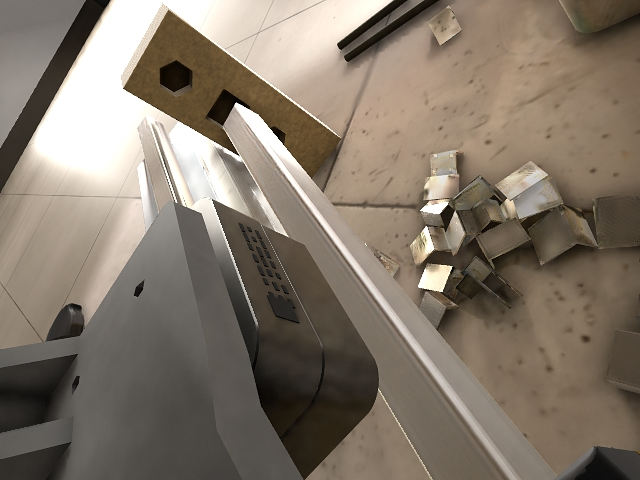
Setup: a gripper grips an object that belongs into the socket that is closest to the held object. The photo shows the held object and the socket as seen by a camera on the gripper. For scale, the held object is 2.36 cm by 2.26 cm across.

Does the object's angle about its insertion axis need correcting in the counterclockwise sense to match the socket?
No.
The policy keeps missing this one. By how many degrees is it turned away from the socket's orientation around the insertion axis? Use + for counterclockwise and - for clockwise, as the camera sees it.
5°
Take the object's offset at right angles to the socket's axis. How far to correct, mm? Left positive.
8.3 mm
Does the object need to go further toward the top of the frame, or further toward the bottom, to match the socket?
Further toward the top
